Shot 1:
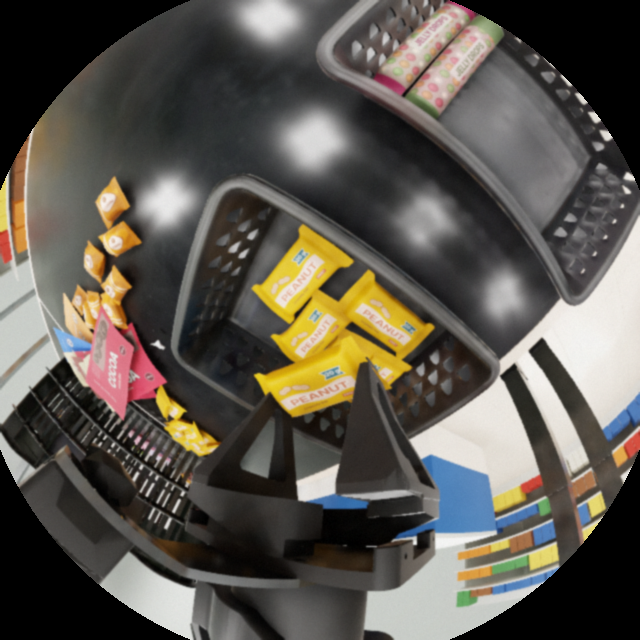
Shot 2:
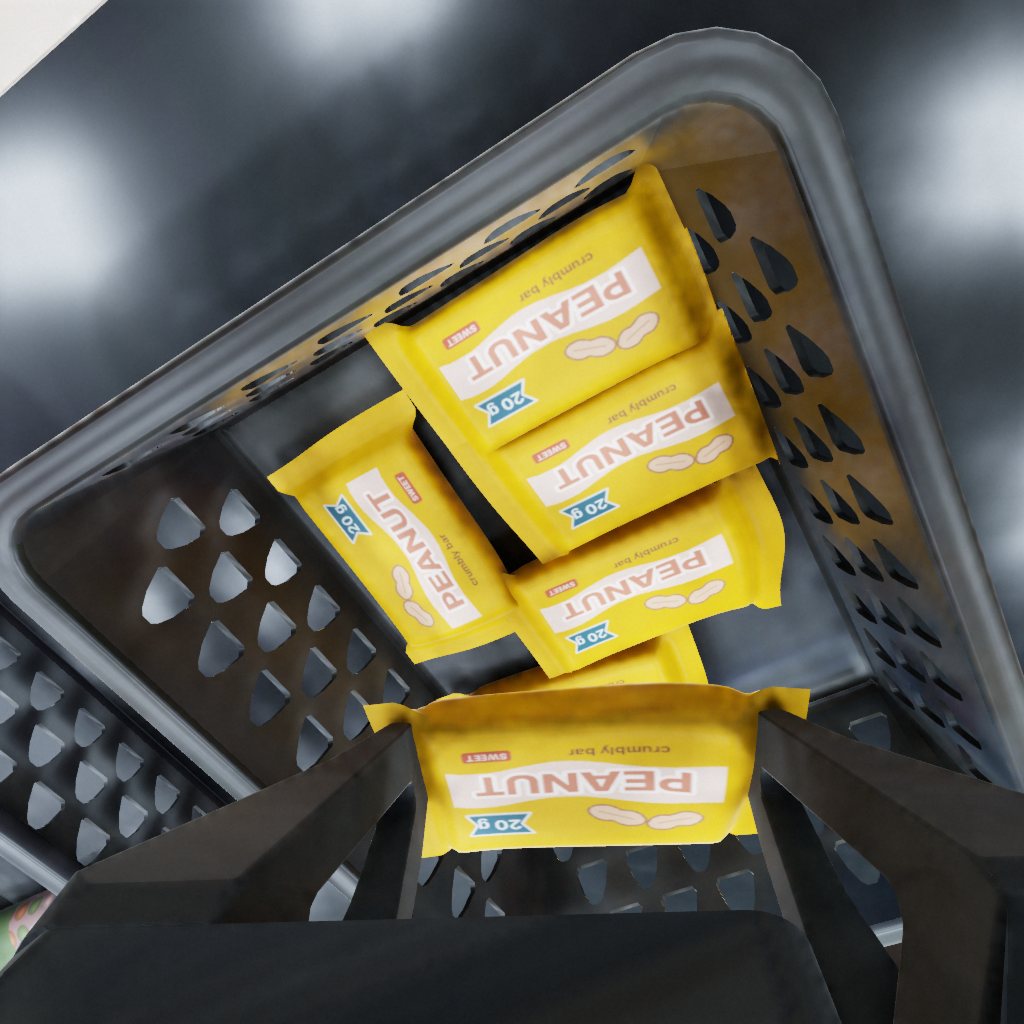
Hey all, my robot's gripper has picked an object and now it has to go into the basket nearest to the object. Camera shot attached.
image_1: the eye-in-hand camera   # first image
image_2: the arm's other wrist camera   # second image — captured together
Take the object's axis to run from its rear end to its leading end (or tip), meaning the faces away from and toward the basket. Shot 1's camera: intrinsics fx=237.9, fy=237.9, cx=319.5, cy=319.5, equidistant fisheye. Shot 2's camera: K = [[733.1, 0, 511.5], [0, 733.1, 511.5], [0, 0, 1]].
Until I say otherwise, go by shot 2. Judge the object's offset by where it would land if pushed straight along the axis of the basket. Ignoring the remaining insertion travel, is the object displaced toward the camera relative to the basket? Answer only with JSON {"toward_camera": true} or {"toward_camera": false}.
{"toward_camera": true}
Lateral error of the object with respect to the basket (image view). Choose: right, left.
Left
